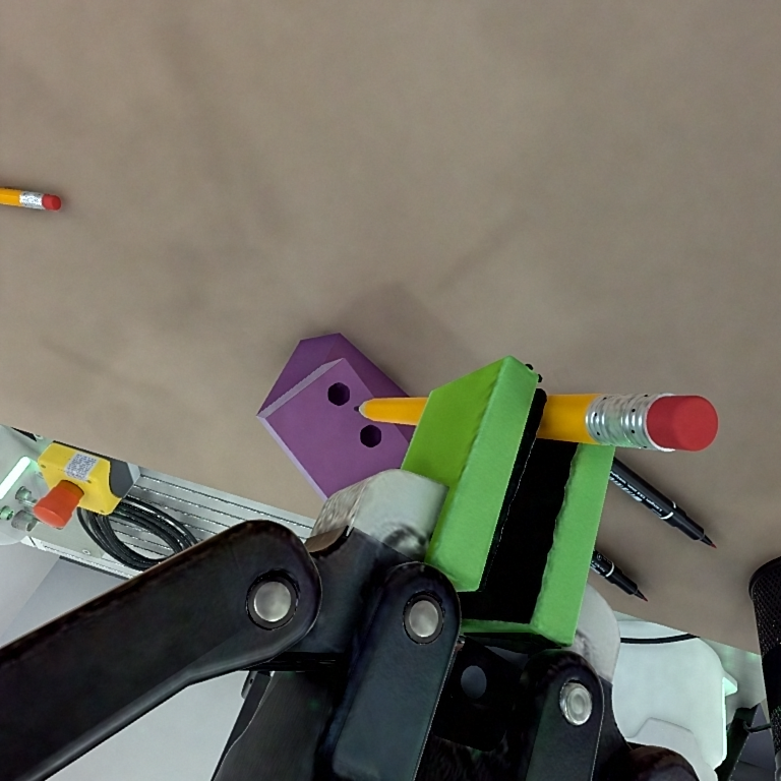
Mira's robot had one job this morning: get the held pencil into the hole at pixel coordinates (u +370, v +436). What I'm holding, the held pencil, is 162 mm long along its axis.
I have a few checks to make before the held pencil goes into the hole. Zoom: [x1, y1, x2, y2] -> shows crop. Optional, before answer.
[270, 350, 390, 470]
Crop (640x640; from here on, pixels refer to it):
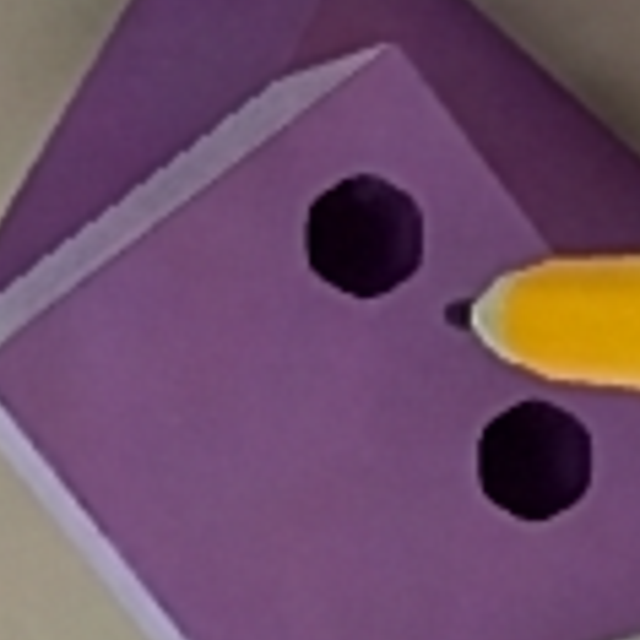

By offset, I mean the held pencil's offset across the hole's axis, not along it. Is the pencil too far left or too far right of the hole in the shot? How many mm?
Left, 8 mm

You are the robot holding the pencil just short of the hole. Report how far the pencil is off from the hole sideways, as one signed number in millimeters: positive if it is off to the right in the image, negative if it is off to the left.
-8 mm

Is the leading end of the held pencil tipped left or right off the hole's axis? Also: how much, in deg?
1° left

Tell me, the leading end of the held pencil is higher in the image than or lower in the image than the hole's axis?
Higher

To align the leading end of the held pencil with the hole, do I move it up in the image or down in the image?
Down
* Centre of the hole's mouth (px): [535, 460]
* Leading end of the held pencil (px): [453, 314]
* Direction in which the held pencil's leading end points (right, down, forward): [-0.30, 0.02, 0.95]
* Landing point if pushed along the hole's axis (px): [431, 313]
